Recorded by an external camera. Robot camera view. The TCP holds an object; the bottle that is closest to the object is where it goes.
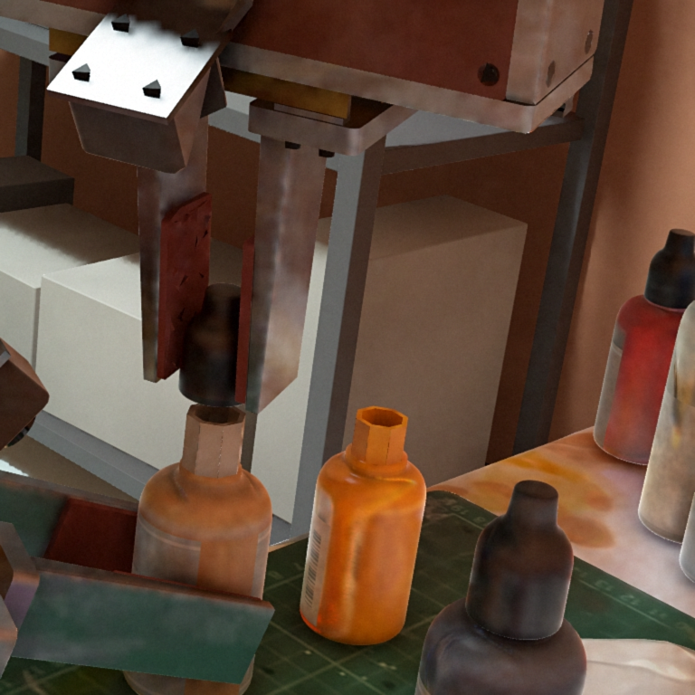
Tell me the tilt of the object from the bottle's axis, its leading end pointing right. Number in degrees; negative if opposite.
1.3

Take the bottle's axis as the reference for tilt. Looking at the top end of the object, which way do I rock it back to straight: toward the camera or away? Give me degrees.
Away from the camera, 3.0°

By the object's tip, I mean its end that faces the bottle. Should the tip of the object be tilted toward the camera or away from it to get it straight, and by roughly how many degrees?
Toward the camera, 3.0°

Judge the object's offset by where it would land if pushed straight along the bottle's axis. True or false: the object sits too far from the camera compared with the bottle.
True

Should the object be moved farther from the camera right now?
No

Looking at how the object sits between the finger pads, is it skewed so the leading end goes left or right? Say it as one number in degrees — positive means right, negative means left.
-0.2

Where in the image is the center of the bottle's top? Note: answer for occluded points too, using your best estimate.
(216, 413)

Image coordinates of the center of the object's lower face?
(217, 390)

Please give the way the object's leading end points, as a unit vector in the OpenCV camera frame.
[-0.11, 0.90, 0.41]

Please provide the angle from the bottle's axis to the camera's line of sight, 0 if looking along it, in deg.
65.8 degrees

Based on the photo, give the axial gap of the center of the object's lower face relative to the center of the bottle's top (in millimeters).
4.9 mm

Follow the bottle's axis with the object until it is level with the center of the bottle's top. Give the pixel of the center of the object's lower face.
(215, 408)

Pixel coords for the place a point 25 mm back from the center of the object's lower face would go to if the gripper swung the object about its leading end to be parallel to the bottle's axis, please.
(227, 296)

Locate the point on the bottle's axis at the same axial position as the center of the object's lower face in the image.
(218, 395)
